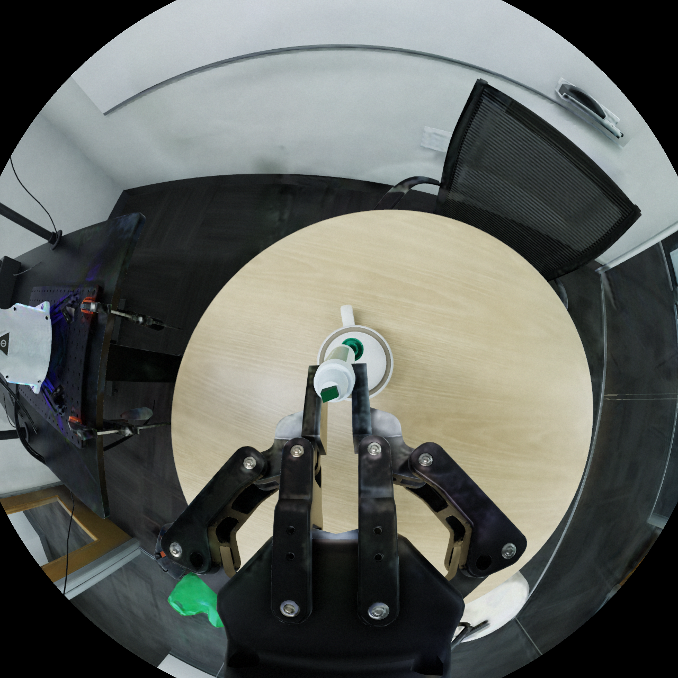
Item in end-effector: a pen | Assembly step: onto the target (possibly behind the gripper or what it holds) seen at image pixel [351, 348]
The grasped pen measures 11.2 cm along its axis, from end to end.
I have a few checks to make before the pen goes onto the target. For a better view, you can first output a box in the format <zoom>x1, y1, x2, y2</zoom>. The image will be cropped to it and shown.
<zoom>290, 310, 390, 410</zoom>
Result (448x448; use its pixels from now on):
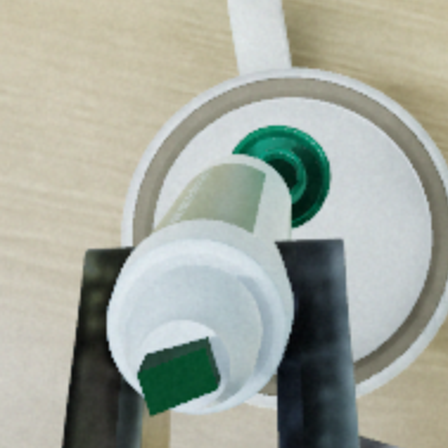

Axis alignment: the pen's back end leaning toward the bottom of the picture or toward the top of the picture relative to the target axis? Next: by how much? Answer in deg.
Down, 12°

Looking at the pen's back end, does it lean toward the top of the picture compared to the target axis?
No

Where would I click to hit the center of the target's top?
(277, 173)

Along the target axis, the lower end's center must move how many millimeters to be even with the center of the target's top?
Unclear from nearly end-on: about 0 to 16 mm. A look from the side would help.

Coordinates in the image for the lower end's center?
(237, 208)

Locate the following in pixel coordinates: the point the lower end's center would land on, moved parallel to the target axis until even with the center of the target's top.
(238, 210)

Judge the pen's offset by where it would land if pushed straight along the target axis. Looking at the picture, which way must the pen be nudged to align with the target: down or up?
Up

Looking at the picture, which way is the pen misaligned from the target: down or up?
Down

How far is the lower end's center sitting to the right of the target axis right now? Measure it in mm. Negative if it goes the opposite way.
-7

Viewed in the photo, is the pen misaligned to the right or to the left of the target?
Left

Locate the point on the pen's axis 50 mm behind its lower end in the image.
(221, 254)

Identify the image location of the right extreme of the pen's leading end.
(291, 208)

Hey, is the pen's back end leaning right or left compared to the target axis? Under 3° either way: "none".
none

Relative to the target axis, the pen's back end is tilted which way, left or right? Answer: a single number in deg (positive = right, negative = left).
0

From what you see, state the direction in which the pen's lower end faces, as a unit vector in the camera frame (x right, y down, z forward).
[0.05, -0.05, 1.00]
